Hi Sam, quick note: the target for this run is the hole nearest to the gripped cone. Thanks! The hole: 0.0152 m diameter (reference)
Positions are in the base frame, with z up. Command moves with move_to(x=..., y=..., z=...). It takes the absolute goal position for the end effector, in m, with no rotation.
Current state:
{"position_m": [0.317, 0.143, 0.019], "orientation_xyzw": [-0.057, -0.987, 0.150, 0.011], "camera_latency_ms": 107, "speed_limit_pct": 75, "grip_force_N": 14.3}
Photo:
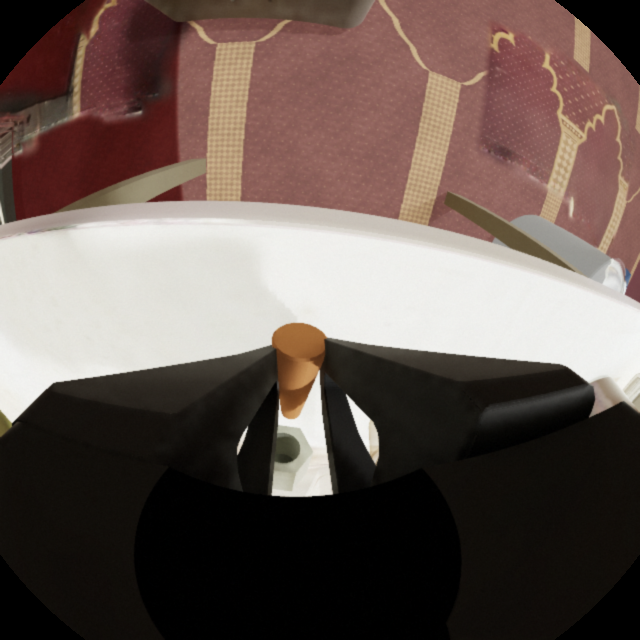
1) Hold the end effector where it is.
move_to(x=0.317, y=0.143, z=0.019)
